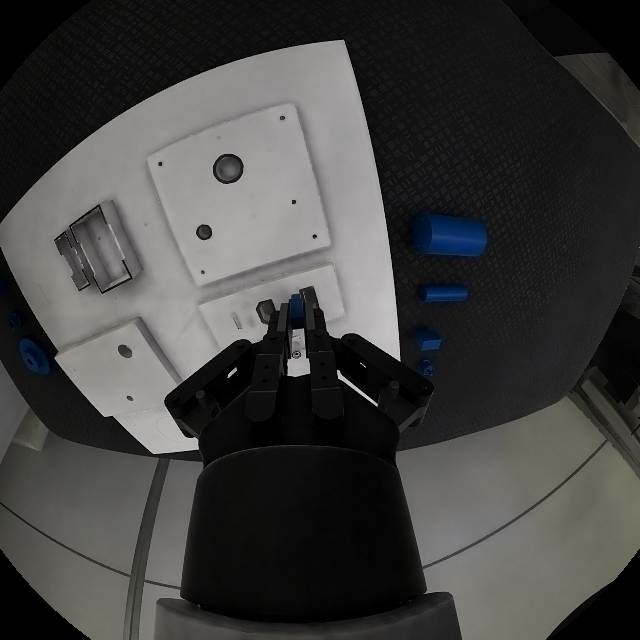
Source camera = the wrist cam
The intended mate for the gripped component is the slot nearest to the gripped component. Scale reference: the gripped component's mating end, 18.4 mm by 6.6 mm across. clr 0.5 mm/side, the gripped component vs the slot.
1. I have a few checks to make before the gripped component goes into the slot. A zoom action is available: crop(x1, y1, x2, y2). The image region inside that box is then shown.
crop(250, 260, 350, 360)
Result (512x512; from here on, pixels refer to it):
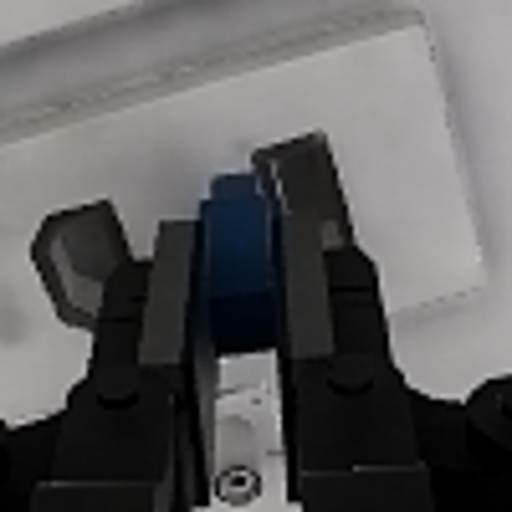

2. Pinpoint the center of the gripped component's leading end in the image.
(244, 227)

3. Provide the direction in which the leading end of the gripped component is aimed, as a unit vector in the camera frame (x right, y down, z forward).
[-0.06, -0.55, 0.83]

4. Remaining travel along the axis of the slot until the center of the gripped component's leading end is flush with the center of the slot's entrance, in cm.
1.4 cm

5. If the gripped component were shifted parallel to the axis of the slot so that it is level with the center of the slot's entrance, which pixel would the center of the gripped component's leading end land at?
(238, 183)

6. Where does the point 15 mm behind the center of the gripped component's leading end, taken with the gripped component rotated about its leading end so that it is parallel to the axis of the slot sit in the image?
(252, 279)

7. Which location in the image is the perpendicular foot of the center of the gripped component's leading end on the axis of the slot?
(317, 250)

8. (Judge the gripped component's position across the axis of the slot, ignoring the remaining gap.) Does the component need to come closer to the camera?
No.

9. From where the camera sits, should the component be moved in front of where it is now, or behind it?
behind

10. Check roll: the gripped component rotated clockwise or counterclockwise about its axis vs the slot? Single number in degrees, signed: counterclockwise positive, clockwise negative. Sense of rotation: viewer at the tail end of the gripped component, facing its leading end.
-6.3

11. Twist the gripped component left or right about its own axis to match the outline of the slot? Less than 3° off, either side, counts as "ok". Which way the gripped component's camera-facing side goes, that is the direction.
left

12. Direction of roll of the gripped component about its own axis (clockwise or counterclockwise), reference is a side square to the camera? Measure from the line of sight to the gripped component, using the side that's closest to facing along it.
counterclockwise

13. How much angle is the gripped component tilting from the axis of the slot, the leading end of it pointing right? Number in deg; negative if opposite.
4.6

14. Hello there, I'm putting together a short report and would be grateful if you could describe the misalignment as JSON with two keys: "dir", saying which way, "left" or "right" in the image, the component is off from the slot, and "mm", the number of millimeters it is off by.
{"dir": "left", "mm": 10}

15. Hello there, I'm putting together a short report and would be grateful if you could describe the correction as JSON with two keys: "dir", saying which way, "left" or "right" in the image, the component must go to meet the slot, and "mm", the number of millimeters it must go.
{"dir": "right", "mm": 10}

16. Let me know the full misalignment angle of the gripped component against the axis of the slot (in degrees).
4.7
